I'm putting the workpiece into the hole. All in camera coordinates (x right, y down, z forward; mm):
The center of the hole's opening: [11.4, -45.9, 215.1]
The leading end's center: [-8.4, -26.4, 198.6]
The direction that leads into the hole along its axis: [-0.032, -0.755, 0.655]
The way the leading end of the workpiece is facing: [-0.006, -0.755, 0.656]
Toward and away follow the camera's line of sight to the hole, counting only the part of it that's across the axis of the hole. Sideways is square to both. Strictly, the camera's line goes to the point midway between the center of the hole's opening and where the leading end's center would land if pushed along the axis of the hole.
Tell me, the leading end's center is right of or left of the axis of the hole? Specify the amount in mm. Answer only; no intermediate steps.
21 mm left

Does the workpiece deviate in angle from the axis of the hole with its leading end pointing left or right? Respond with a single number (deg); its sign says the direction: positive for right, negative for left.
1.5

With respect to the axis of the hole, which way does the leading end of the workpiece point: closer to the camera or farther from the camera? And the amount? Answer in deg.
0.1 degrees farther
